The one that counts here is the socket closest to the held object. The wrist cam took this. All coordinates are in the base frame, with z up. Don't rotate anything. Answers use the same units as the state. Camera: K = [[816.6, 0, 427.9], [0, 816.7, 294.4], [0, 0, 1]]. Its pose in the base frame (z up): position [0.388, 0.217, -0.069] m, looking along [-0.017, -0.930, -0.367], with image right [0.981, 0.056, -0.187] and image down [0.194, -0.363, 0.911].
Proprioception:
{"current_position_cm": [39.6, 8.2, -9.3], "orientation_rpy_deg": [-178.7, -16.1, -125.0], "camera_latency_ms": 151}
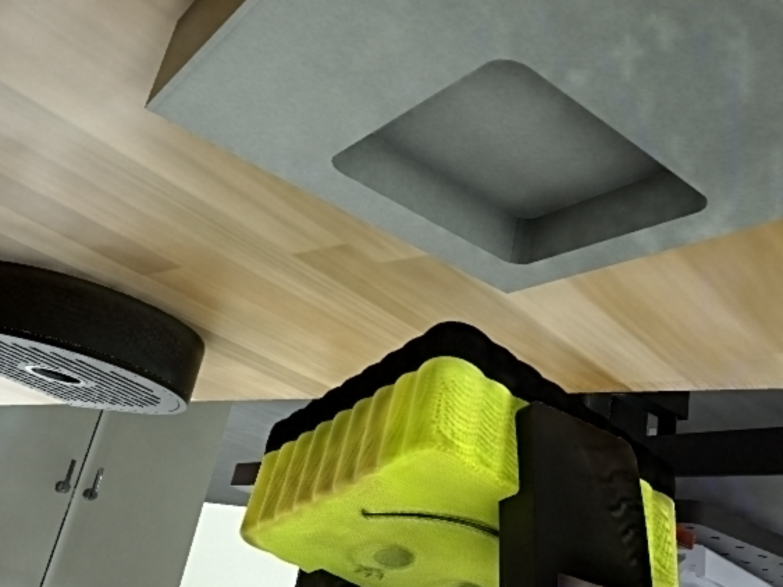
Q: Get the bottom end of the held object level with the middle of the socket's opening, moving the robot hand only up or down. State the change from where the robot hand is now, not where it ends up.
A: [0.0, 0.0, -5.3]

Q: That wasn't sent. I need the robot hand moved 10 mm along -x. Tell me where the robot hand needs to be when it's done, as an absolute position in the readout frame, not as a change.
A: [38.6, 8.2, -9.3]
